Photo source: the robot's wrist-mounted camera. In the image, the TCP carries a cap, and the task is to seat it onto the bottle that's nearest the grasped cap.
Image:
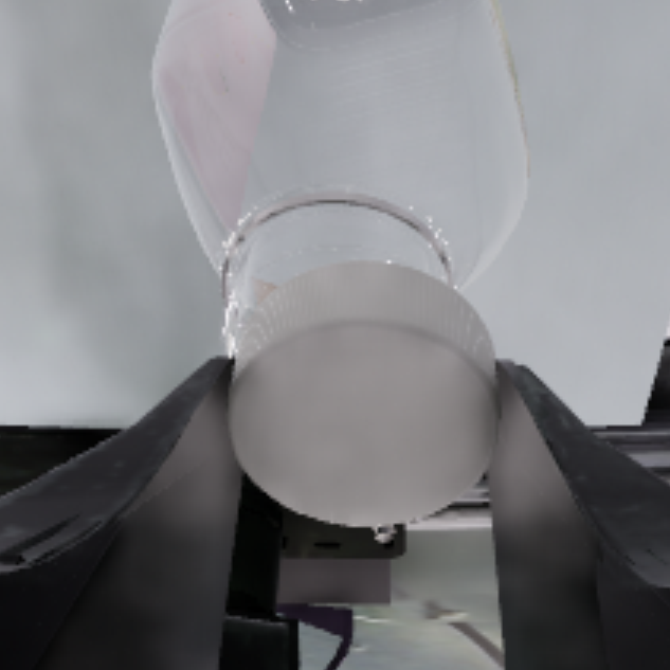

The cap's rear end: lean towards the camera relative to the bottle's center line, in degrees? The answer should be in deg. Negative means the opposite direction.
9
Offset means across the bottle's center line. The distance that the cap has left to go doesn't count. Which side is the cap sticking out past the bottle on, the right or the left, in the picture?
right
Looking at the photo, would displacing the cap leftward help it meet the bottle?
Yes
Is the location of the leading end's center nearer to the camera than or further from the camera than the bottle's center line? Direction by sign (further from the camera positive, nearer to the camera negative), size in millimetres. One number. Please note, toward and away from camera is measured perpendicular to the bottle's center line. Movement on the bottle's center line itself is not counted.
-2
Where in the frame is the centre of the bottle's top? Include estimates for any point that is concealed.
(333, 354)
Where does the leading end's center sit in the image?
(365, 371)
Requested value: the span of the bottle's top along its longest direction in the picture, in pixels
216 px
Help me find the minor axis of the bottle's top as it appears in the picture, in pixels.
150 px
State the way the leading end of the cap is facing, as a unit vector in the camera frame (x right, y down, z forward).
[0.04, -0.54, 0.84]
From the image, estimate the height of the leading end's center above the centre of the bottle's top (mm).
6 mm
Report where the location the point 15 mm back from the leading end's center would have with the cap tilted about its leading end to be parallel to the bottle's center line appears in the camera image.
(364, 442)
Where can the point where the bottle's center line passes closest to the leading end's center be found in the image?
(331, 379)
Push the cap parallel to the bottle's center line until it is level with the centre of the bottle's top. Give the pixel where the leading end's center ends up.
(366, 346)
